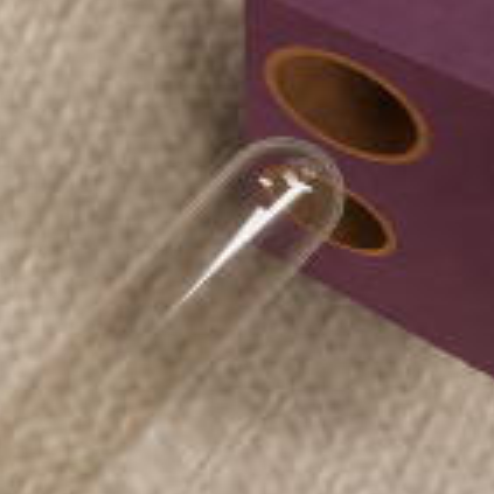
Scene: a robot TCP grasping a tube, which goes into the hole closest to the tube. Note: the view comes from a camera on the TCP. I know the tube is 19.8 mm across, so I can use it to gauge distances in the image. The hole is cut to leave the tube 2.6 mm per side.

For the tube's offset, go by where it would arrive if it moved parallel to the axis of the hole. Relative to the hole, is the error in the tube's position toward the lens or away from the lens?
Away from the lens

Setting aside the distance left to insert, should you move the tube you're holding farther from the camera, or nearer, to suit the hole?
Nearer

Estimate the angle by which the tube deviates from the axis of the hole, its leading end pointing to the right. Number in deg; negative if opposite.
7

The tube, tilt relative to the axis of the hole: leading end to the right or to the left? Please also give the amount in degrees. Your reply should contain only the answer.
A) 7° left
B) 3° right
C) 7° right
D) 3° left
C
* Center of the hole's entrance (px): [343, 106]
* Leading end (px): [319, 155]
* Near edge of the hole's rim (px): [366, 74]
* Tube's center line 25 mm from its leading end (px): [218, 262]
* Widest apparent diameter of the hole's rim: 160 px
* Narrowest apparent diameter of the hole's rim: 73 px
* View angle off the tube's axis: 66°
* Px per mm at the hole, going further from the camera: 2.9
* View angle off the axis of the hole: 64°

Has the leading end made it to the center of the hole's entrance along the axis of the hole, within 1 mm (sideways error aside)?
No
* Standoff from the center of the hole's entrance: 6.5 mm
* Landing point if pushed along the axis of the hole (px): [340, 125]
